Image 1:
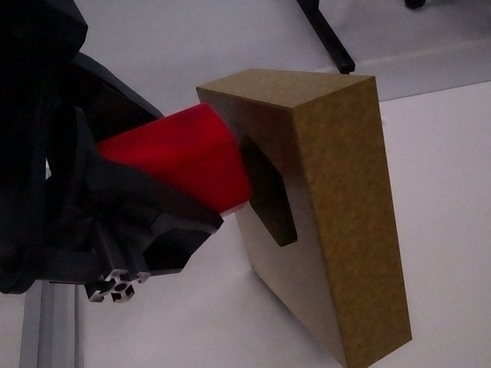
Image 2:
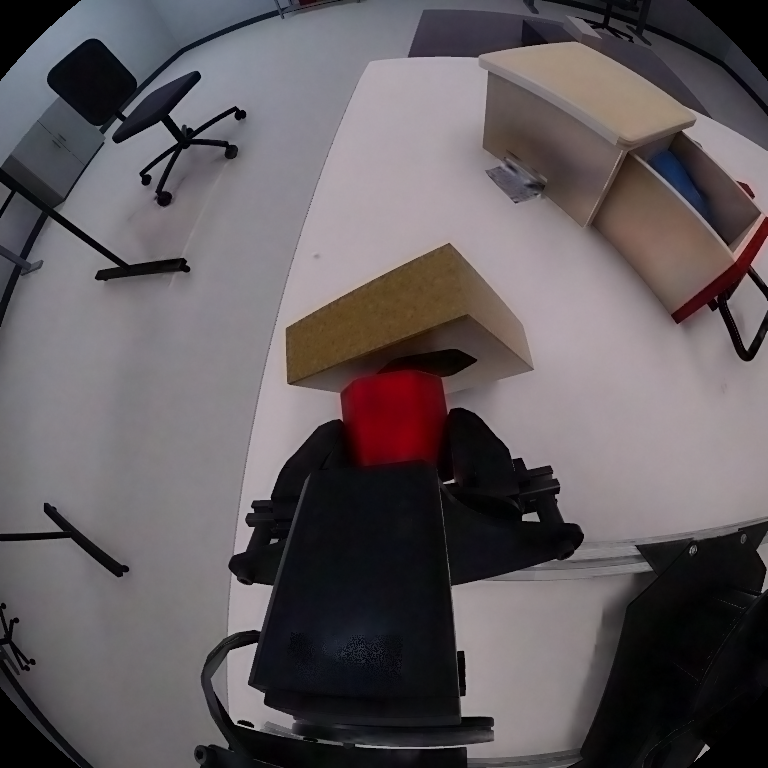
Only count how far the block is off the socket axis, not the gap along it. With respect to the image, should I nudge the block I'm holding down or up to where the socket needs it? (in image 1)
down

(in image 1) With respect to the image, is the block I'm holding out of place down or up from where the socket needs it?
up

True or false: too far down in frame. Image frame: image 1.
False

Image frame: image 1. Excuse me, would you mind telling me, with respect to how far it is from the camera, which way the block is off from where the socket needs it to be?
Too far from the camera
